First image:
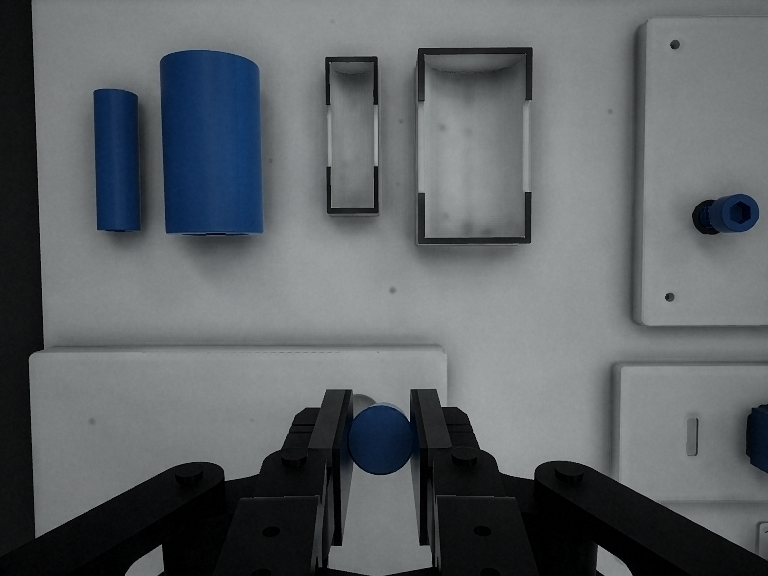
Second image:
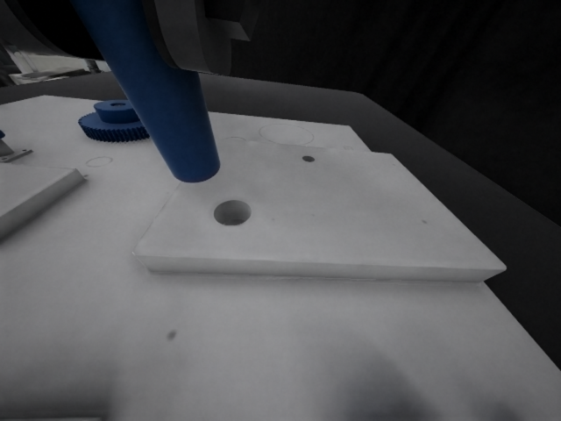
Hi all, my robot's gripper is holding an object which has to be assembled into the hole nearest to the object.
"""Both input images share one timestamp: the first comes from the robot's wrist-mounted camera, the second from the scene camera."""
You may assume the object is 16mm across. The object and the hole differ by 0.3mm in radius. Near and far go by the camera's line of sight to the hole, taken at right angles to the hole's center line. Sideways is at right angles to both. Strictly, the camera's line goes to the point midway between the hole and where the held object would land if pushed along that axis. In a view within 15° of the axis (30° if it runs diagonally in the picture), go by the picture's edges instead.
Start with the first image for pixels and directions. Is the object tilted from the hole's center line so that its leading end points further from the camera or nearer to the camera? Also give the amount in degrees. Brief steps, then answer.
If it were straight, the object would be seen about 16° from end-on
It's seen about 3° from end-on
Its back end leans 16 - 3 = 13° nearer to the camera, so its leading end points further from the camera
Answer: further, 13 deg
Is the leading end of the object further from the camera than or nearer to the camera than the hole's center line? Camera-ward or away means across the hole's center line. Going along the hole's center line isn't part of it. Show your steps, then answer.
The first image: leading end at [383, 427], hole at [358, 417]
The second image: leading end at [196, 166], hole at [232, 211]
Let g be the gap along the axis, d the offset away from the first image's camera, and s the offset to the right in the first image
s ≈ 9.0 mm
In the first image it looks 1.7 mm out along the axis: 0.27 g + 0.96 d - 0.07 s = 1.7
In the second image it looks 17.2 mm out along the axis: 0.72 g + 0.65 d + 0.26 s = 17.2
Solving: g = 24.7 mm, d = -4.5 mm
Answer: nearer
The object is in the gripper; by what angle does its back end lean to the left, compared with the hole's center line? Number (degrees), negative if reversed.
2
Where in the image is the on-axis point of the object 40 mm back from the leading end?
[381, 437]
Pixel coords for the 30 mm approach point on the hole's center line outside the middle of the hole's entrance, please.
[353, 444]
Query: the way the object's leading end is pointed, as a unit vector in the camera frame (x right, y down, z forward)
[0.01, 0.18, 0.98]
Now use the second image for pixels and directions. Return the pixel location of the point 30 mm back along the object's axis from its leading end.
[151, 55]
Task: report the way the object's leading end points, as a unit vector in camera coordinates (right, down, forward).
[-0.10, 0.54, 0.84]
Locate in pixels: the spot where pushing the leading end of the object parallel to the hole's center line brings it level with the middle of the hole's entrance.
[210, 215]
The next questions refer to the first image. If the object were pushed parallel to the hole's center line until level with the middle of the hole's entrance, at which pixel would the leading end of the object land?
[384, 407]
